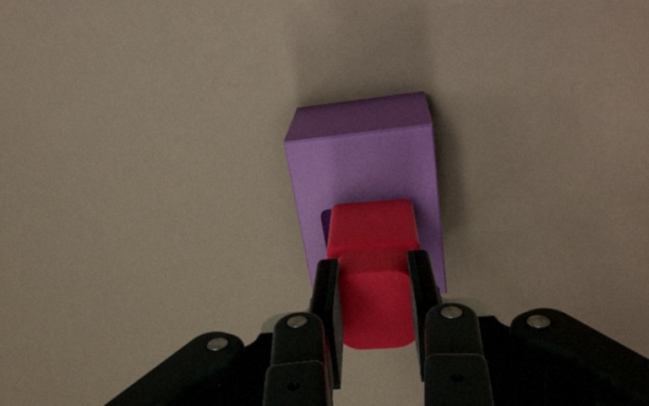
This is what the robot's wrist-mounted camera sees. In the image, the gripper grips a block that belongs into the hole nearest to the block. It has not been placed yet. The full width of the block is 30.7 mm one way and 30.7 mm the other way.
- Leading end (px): [374, 238]
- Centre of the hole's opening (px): [364, 241]
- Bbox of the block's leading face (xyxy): [330, 197, 416, 276]
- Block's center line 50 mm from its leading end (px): [376, 303]
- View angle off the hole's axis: 29 deg
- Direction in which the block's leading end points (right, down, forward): [0.07, -0.35, 0.94]
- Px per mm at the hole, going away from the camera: 2.2
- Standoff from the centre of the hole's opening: 3.8 mm
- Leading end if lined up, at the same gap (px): [364, 246]
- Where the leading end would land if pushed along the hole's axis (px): [374, 233]
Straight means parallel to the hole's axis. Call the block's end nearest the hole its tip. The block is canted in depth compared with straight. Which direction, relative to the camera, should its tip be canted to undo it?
Toward the camera
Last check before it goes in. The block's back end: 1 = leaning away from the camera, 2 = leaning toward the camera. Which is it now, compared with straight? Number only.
2
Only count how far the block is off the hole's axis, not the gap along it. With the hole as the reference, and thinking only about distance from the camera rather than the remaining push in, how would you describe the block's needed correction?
Further from the camera
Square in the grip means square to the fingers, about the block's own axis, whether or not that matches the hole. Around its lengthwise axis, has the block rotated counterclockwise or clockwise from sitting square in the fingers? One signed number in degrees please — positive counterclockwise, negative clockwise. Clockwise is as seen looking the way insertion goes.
0
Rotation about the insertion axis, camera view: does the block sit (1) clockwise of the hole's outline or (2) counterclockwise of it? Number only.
1
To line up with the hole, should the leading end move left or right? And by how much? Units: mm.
Left, 3.7 mm
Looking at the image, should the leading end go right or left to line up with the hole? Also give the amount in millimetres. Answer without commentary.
Left, 3.7 mm
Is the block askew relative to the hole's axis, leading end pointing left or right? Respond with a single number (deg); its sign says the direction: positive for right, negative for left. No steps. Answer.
-1
